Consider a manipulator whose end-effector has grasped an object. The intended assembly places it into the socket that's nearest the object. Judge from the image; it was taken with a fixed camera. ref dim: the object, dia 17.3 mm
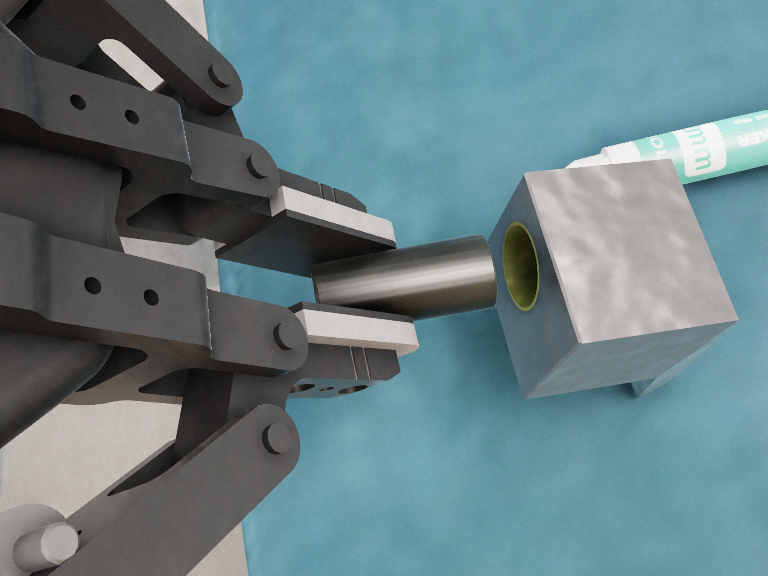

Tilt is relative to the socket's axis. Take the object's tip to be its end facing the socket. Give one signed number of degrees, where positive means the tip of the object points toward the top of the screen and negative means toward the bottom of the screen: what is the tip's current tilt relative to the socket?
3
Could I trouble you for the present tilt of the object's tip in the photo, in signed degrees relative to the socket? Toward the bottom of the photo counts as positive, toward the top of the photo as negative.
-3°
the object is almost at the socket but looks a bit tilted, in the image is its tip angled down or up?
its tip is angled up.
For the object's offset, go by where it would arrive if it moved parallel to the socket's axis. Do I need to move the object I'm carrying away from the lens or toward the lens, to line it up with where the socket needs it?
I need to move it toward the lens.
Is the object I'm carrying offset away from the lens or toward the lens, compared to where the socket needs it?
It's offset away from the lens.
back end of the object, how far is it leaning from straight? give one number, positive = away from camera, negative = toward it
+7°
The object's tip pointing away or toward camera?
toward
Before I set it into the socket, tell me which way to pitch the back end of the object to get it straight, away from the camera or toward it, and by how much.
Toward the camera by 7°
